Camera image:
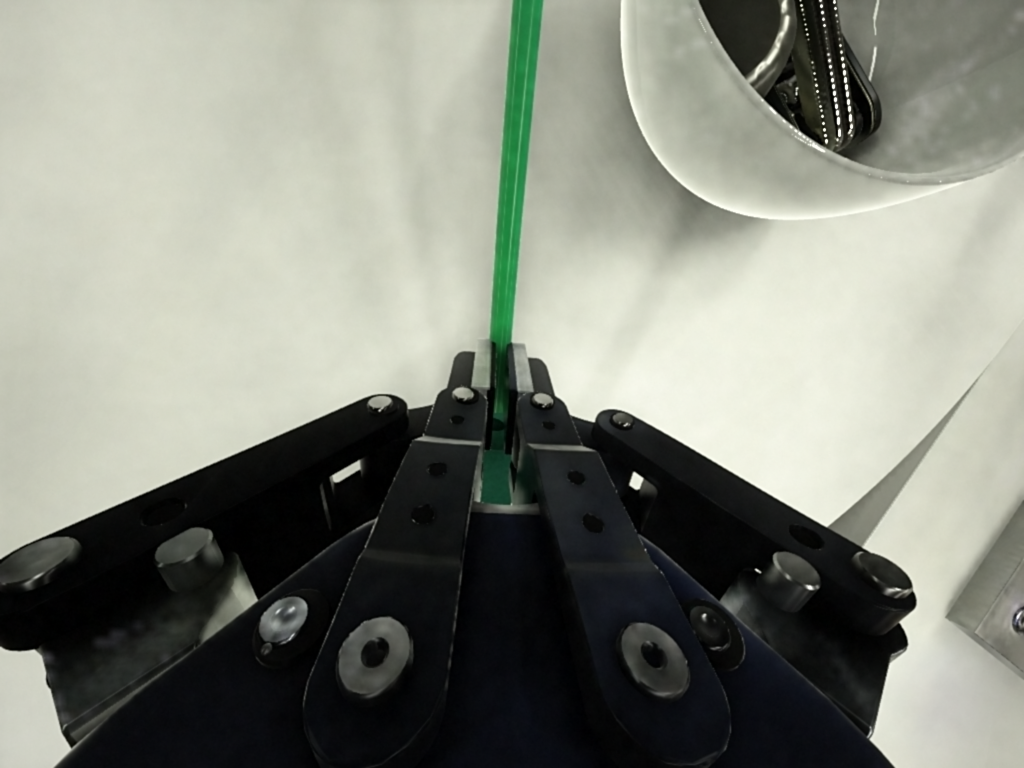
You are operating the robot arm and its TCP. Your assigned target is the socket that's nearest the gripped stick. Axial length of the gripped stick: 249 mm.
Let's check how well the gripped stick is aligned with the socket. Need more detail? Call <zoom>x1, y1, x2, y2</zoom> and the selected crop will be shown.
<zoom>430, 320, 570, 460</zoom>
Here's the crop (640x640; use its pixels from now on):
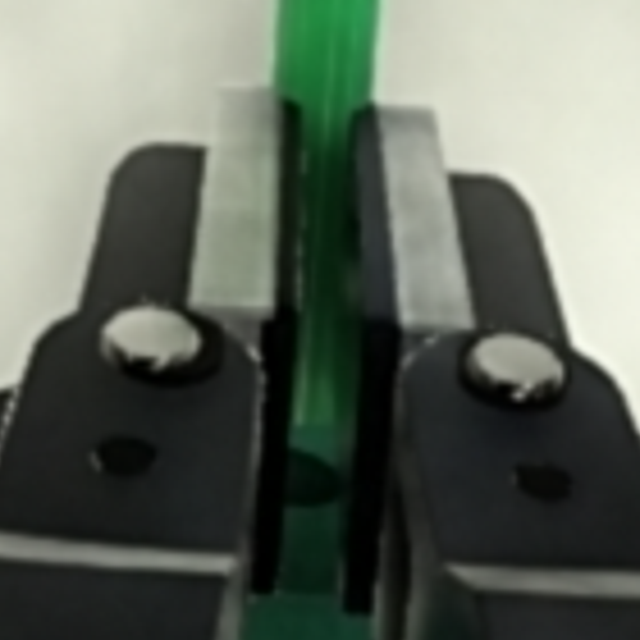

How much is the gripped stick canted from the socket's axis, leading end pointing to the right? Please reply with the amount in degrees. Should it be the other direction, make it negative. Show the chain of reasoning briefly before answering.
Leading end at (299, 404)
30 mm back along its center line: (330, 47)
If it were straight, that would be at (381, 60)
The difference has a component of 53.1 px to the left
At about 13.18 px/mm, that's 53.1 / 13.18 = 4.0 mm
Its back end leans asin(4.0 / 30) = 8° that way, so its leading end points to the right
Answer: 8

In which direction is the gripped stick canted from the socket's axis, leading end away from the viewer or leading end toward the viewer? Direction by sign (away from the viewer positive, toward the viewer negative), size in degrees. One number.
-2

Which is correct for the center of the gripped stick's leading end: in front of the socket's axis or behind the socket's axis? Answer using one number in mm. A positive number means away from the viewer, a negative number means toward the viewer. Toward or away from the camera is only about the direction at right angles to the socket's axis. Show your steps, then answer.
Leading end at (299, 404), socket at (284, 474)
Gap along the axis ≈ 6.5 mm
Pushed straight in, it lands at (283, 471)
Its miss has a component of 3.0 px away from the viewer
Scale that way ≈ 5.9 px/mm
Offset = 3.0 / 5.9 = 0.5 mm
Answer: 0.5

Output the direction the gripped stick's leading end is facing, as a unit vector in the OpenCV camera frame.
[-0.10, 0.93, 0.35]

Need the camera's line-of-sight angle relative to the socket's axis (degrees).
60 deg
